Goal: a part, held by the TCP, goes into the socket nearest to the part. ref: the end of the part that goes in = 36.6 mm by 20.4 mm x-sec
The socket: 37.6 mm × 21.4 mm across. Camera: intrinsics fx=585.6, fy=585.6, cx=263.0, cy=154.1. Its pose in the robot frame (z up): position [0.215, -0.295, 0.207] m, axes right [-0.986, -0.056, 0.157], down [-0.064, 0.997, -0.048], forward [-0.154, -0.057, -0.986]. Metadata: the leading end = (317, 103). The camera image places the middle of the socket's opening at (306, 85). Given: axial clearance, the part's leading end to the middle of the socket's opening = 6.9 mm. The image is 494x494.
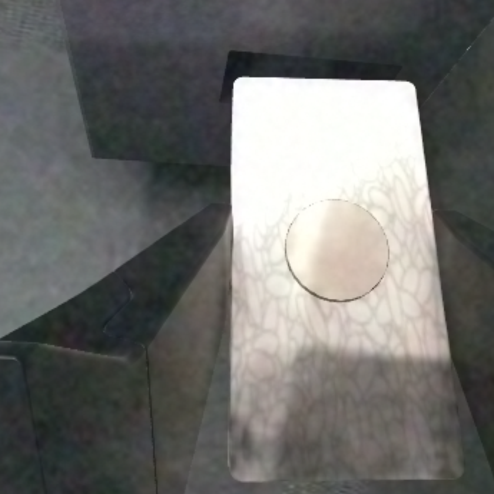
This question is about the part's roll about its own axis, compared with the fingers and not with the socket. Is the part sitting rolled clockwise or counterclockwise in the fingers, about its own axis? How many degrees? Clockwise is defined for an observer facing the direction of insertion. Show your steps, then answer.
Across its leading end, its midline runs from (233, 100) to (400, 105)
Square in the fingers, that would run from (233, 103) to (402, 102)
So it's rolled about 4° clockwise
=> Clockwise, 4°
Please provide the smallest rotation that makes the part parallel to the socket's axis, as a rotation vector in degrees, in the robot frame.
[0, 0, 0]
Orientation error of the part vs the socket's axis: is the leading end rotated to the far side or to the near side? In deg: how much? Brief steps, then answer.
Leading end at (317, 103)
50 mm back along its center line: (330, 346)
If it were straight, that would be at (331, 345)
The difference has a component of 0.3 px to the far side
At about 0.73 px/mm, that's 0.3 / 0.73 = 0.4 mm
Its back end leans asin(0.4 / 50) = 0° that way
=> 0°
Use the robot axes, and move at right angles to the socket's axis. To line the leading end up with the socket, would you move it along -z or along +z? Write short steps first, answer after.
Move right ≈ -2.3 mm, along [-0.96, -0.10, 0.25]
Move to the far side ≈ 3.7 mm, along [-0.27, 0.37, -0.89]
z: -2.3 × 0.25 + 3.7 × -0.89 = -3.9 mm
=> -z
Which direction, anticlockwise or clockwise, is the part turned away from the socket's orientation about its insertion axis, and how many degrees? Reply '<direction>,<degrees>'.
anticlockwise,5
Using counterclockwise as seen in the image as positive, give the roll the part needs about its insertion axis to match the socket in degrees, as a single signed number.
-5
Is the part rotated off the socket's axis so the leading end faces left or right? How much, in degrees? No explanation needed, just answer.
0°
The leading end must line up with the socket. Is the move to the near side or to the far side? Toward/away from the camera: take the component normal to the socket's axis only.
Far side
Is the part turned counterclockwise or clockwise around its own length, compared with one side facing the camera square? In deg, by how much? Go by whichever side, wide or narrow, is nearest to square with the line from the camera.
Clockwise, 10°
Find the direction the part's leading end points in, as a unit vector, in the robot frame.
[0.00, -0.93, -0.37]
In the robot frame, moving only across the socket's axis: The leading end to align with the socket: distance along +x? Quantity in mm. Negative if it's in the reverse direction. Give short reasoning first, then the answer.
Move right ≈ -2.3 mm, along [-0.96, -0.10, 0.25]
Move to the far side ≈ 3.7 mm, along [-0.27, 0.37, -0.89]
x: -2.3 × -0.96 + 3.7 × -0.27 = 1.2 mm
=> 1.2
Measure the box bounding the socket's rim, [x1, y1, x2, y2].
[219, 50, 403, 114]
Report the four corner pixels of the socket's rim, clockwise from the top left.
(229, 50), (403, 65), (370, 114), (219, 102)
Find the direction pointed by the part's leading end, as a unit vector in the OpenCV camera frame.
[-0.01, -0.91, 0.42]
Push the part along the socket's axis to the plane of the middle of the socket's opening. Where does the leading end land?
(316, 75)
